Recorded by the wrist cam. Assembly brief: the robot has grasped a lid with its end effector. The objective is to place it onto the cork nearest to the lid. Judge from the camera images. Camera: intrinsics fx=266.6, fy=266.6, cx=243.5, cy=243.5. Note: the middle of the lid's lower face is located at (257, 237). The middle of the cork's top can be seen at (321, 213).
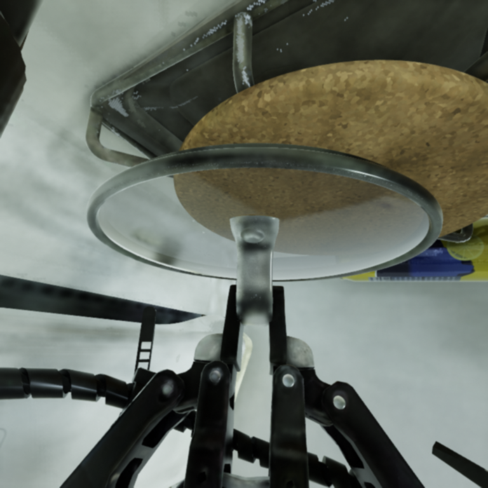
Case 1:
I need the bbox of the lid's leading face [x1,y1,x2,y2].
[102, 140, 425, 270]

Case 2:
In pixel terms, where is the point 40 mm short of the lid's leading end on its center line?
(255, 309)

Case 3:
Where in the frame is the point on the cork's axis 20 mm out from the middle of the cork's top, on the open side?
(321, 243)

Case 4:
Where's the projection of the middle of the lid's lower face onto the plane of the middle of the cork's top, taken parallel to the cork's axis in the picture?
(260, 201)

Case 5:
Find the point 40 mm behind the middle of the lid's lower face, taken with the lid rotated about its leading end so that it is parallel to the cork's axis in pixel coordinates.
(251, 309)

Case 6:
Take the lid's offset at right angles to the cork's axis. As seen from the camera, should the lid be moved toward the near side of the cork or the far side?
far

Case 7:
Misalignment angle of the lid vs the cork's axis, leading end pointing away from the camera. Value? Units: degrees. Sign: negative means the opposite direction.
-1

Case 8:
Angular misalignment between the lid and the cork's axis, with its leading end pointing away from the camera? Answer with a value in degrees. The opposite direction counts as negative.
-1

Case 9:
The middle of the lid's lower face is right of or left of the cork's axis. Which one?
left

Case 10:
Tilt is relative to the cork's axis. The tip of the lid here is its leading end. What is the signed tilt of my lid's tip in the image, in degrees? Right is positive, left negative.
-3°
